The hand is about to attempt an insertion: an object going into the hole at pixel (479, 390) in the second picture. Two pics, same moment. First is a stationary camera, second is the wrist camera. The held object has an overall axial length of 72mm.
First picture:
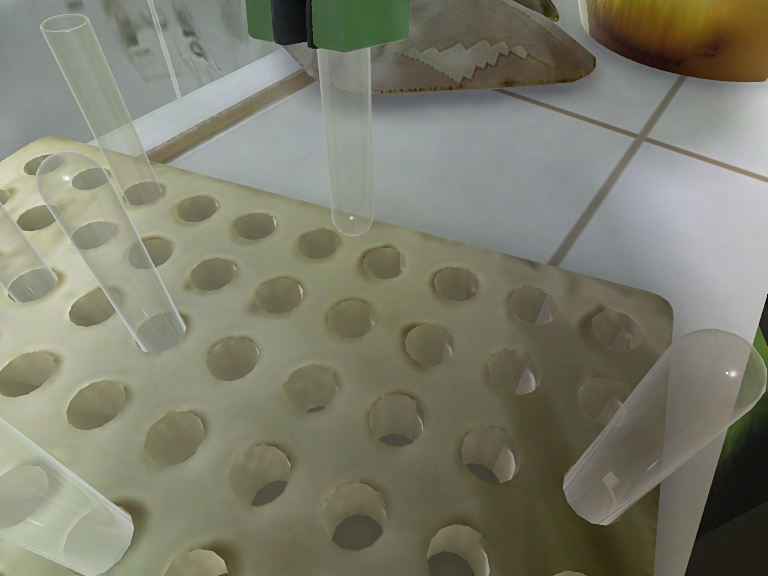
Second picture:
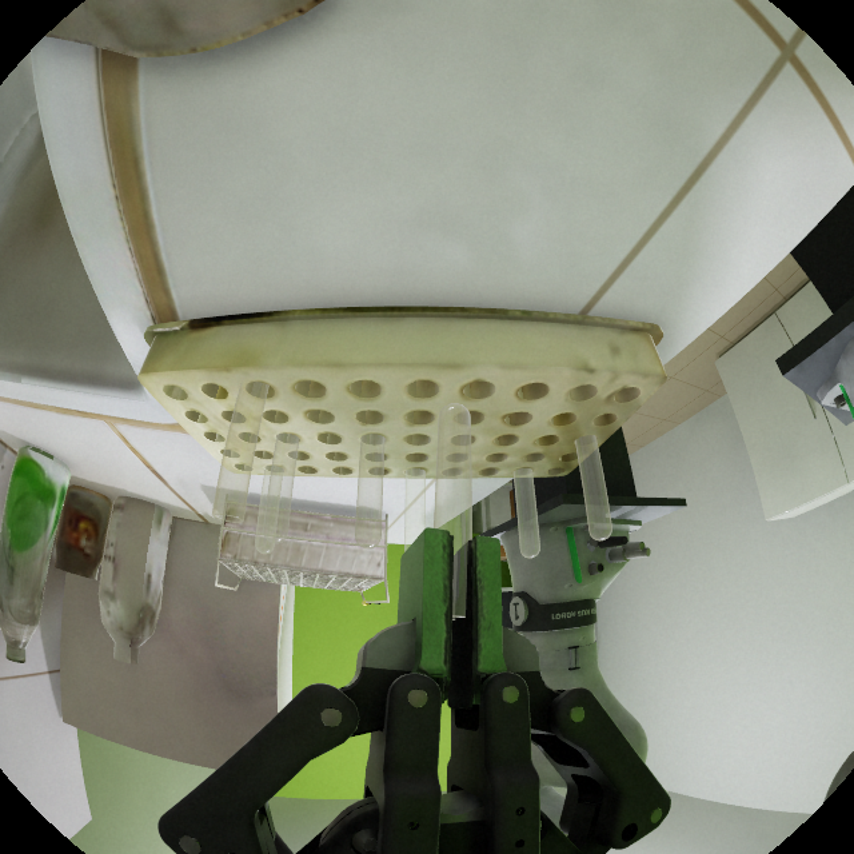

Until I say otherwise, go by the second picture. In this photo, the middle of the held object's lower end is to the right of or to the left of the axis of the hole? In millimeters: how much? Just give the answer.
left, 9.4 mm
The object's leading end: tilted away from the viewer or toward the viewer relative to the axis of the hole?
away
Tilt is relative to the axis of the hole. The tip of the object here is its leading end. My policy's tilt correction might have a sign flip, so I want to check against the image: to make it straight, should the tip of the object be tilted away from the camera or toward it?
The tip should be tilted toward the camera.
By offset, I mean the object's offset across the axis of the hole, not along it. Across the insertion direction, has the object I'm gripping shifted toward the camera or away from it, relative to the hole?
It has shifted toward the camera.
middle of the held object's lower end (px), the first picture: (353, 232)
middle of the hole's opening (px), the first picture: (384, 262)
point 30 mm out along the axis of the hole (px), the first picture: (385, 175)
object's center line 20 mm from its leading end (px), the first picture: (350, 166)
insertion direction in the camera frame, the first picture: [-0.01, 0.65, 0.76]
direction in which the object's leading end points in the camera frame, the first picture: [0.01, 0.75, 0.66]
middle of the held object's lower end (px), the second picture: (454, 406)
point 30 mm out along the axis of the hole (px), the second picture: (485, 466)
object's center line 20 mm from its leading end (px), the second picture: (454, 454)
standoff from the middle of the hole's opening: 7.5 mm
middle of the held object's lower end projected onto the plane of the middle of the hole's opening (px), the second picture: (453, 388)
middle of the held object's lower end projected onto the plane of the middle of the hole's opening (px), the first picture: (354, 251)
